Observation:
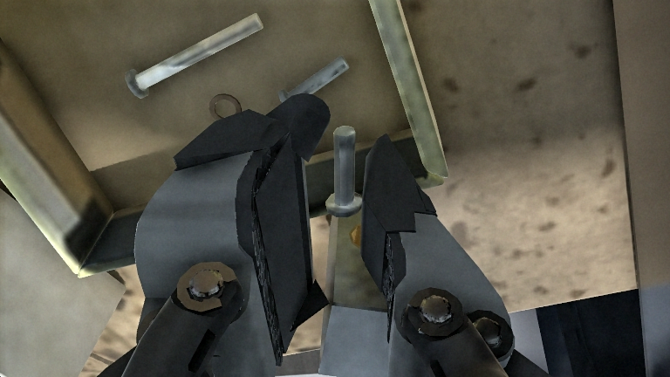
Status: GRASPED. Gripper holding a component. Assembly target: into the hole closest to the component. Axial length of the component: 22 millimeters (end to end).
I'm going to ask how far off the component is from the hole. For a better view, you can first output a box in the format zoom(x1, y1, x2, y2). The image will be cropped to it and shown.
zoom(230, 80, 450, 300)
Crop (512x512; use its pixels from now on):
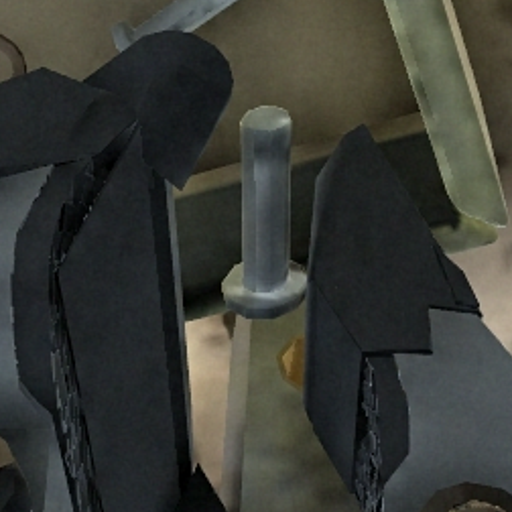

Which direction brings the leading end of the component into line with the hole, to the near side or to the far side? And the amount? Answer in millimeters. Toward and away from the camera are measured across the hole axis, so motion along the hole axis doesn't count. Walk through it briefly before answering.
Leading end at (265, 293), hole at (334, 364)
Gap along the axis ≈ 10.6 mm
Pushed straight in, it lands at (251, 367)
Its miss has a component of 20.7 px to the near side
Scale that way ≈ 5.31 px/mm
Offset = 20.7 / 5.31 = 3.9 mm
Answer: 3.9 mm to the far side

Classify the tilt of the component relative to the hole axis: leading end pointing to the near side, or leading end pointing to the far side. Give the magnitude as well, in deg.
7° to the far side

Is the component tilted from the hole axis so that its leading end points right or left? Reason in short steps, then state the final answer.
Leading end at (265, 293)
20 mm back along its center line: (265, 141)
If it were straight, that would be at (295, 133)
The difference has a component of 26.9 px left
At about 9.93 px/mm, that's 26.9 / 9.93 = 2.7 mm
Its rear end leans asin(2.7 / 20) = 8° that way, so its leading end points right
Answer: right

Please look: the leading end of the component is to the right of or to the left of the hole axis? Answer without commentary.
left

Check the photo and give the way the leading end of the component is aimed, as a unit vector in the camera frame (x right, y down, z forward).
[0.01, 0.78, 0.63]

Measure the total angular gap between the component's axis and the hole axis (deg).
10
